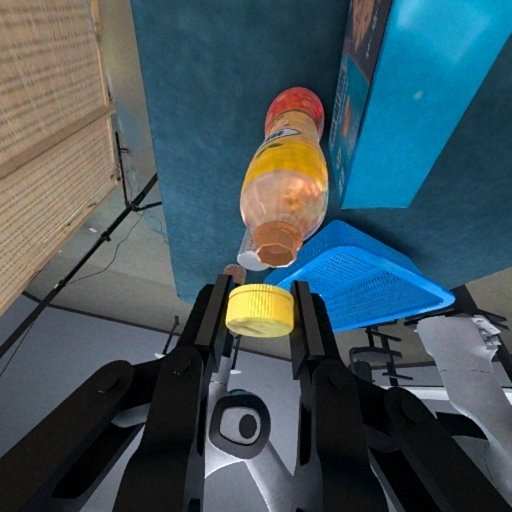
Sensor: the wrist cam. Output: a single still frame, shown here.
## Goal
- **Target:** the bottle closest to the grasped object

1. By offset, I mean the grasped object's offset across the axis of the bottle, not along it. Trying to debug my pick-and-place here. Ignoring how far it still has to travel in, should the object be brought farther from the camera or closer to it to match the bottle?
Farther

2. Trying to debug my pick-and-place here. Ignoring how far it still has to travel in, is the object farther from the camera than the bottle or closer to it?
Closer

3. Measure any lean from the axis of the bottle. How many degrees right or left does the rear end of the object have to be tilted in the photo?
4.9° left.

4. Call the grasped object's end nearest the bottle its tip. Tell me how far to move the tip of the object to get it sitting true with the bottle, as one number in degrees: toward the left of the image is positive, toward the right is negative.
-4.9°

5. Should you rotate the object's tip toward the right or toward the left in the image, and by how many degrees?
Toward the right, 4.9°

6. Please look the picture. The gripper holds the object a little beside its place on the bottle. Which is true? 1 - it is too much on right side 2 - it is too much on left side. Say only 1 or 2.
2
